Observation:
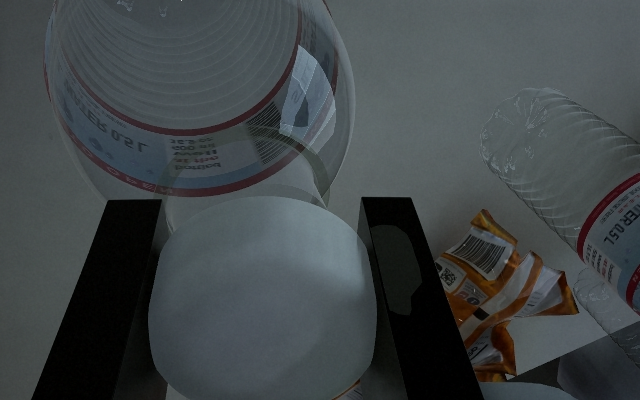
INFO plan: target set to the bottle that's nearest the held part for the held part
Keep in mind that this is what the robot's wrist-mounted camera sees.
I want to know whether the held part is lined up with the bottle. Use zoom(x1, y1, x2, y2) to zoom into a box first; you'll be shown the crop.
zoom(140, 90, 450, 400)
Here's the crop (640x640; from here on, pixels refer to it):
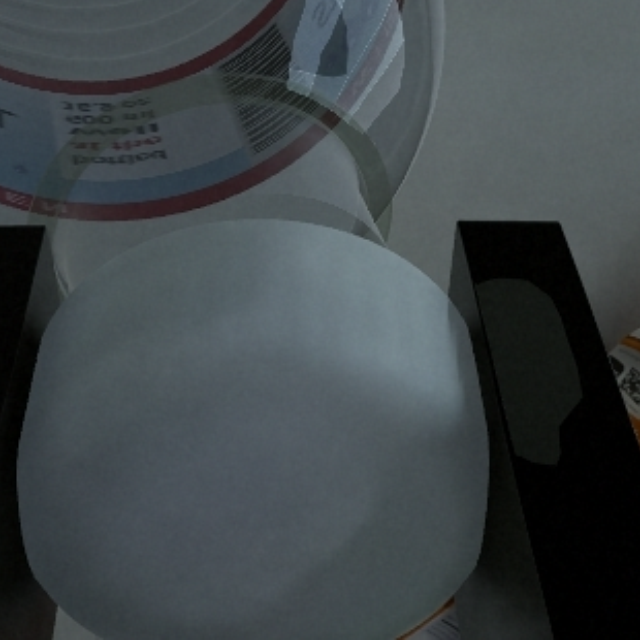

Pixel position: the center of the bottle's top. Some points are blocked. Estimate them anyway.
(245, 328)

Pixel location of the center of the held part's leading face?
(260, 396)

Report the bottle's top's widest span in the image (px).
330

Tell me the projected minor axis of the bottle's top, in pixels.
237

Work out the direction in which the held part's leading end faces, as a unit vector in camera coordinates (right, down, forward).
[-0.07, -0.57, 0.82]

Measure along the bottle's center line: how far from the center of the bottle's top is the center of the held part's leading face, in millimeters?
6 mm

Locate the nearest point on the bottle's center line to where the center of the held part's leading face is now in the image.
(265, 391)

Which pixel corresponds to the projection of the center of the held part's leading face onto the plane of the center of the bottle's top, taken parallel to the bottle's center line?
(240, 333)

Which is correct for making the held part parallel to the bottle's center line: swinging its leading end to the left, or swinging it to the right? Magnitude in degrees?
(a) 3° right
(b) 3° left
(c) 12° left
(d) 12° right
c

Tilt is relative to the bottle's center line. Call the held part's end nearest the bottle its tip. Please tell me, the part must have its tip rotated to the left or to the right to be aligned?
To the left.

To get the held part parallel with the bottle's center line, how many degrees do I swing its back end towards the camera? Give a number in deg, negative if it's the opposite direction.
-5

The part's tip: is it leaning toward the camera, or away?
away

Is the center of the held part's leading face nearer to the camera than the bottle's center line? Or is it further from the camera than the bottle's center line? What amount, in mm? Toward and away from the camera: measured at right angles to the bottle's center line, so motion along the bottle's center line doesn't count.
0 mm

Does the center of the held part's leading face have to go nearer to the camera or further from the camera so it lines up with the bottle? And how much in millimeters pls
0 mm

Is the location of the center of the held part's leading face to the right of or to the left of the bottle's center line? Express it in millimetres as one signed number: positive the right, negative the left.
0

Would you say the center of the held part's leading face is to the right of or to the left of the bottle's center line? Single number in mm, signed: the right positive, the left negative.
0
